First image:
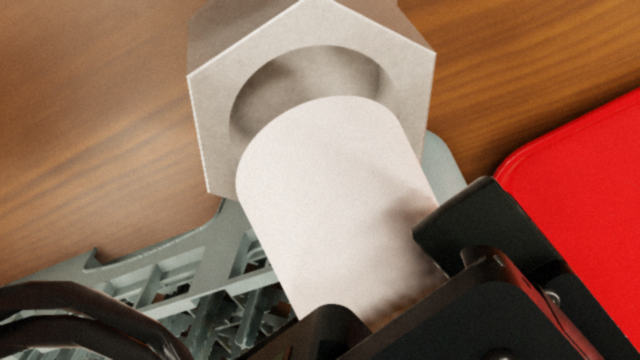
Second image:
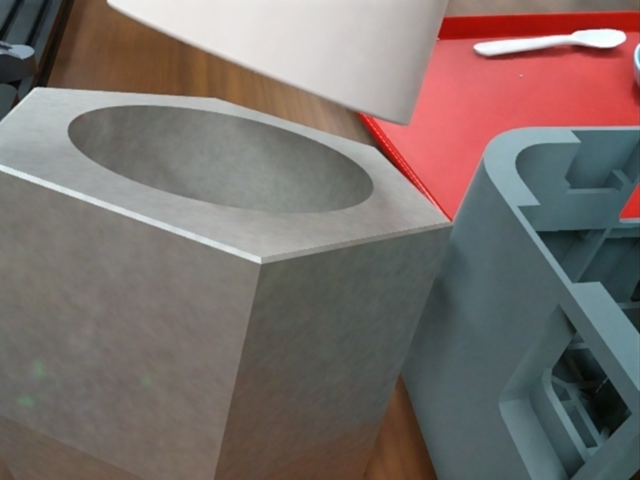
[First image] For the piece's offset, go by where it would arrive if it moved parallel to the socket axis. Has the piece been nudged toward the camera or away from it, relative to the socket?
Away from it
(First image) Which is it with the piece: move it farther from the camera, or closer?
Move it closer to the camera, 5.6 mm.
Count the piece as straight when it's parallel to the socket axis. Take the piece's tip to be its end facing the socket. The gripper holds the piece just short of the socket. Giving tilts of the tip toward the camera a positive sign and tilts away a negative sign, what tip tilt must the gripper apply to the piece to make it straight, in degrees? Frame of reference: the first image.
-8°
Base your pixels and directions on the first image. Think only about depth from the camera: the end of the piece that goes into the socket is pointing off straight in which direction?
Toward the camera
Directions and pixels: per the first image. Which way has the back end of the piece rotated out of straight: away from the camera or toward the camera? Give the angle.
Away from the camera, 8°
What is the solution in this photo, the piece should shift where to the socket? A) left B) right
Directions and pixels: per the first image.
B
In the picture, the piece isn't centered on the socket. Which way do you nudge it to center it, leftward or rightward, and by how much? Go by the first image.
Rightward, 3.2 mm
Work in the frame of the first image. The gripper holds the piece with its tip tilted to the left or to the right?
The tip is tilted to the left.
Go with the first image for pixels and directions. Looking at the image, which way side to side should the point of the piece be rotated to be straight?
Right
